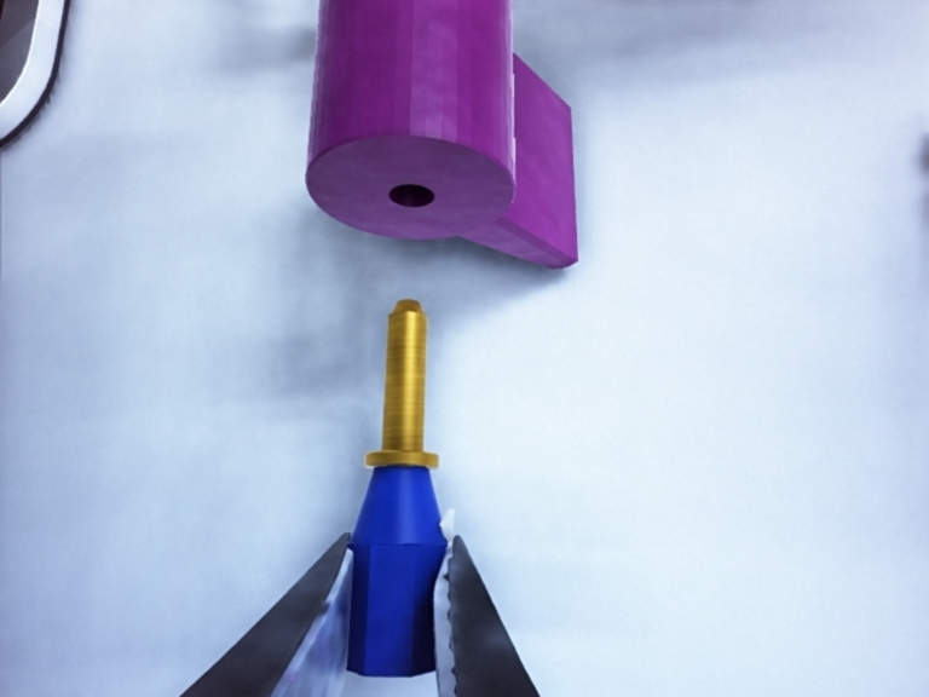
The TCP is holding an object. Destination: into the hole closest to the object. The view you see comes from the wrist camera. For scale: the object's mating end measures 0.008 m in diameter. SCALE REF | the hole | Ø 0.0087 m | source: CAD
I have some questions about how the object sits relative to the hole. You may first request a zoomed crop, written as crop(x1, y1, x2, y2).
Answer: crop(190, 80, 520, 410)
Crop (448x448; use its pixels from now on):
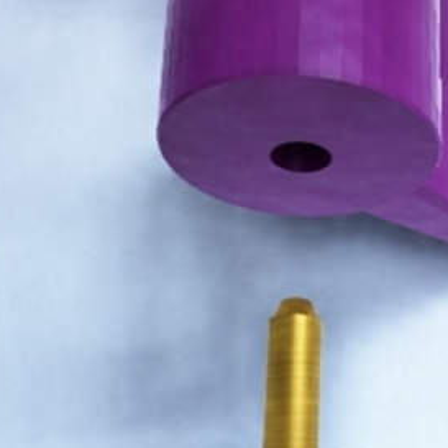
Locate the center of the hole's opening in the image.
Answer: (301, 157)
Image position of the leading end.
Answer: (296, 301)
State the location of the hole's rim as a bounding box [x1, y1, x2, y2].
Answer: [269, 141, 331, 172]
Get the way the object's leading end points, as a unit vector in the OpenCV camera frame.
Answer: [0.01, -0.96, 0.27]
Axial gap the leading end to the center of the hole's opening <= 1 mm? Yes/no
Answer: no
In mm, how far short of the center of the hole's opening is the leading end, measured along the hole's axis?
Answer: 17.2 mm
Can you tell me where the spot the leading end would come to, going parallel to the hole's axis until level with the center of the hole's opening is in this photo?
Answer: (299, 196)
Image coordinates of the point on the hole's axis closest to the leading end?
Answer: (297, 273)
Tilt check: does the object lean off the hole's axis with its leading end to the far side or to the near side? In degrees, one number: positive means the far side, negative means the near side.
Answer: 2
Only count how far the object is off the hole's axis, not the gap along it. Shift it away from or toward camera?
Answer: Toward
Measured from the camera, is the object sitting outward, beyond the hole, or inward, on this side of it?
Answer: Outward
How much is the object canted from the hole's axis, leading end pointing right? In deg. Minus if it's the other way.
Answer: 1
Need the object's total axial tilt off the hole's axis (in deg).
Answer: 2
